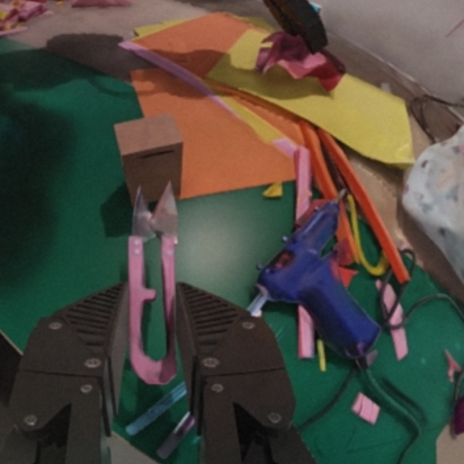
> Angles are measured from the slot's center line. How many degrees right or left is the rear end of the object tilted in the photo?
13° left.
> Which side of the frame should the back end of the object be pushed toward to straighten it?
Right
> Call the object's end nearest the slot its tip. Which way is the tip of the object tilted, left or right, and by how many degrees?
Right, 13 degrees
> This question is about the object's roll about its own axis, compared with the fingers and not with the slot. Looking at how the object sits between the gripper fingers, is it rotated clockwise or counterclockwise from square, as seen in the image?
Counterclockwise
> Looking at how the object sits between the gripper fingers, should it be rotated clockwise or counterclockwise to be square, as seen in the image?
Clockwise
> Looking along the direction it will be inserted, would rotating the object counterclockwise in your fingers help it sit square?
No
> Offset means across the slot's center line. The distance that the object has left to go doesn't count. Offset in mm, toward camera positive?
3 mm
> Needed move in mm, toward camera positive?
-3 mm
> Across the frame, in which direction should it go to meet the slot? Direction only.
right
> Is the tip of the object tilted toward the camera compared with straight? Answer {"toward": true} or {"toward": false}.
{"toward": false}
